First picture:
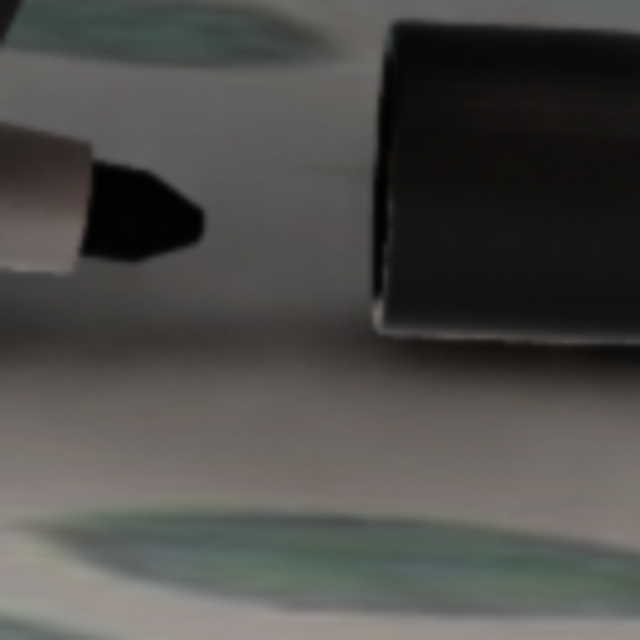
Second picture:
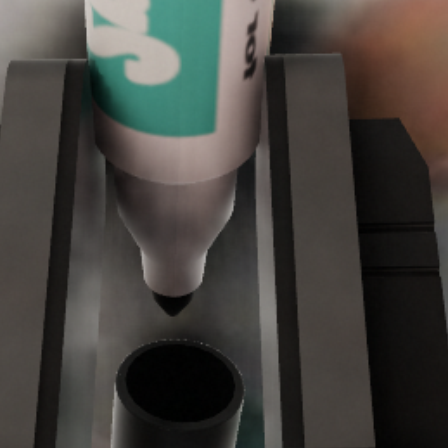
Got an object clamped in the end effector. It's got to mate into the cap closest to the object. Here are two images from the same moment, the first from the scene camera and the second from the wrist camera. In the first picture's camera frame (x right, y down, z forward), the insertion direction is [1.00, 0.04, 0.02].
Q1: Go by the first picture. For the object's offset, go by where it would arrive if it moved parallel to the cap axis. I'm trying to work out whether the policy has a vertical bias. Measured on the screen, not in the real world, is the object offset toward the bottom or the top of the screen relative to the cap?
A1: Bottom

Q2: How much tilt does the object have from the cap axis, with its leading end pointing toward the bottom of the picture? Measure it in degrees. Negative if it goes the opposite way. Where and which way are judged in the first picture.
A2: 7

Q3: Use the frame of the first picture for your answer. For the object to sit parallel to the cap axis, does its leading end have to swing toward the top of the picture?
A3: Yes

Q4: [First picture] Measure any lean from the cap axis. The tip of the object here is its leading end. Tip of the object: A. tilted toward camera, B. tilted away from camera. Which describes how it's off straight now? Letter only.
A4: B

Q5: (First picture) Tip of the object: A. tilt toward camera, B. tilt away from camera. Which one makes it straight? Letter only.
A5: A

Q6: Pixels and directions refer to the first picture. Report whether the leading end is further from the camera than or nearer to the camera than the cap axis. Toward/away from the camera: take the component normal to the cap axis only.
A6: Nearer

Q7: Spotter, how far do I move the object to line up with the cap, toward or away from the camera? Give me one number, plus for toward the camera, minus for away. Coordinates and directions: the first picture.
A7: -1.2 mm
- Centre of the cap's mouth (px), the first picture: (383, 177)
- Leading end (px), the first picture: (201, 226)
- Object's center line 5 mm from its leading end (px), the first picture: (100, 210)
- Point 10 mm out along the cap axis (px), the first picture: (176, 168)
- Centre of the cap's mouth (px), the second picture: (180, 382)
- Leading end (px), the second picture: (172, 311)
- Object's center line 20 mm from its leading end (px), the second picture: (175, 178)
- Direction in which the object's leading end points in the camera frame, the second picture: [-0.01, 0.65, 0.76]
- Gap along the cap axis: 8.7 mm
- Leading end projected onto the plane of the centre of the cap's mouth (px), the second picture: (166, 366)
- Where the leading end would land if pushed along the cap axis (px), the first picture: (382, 234)
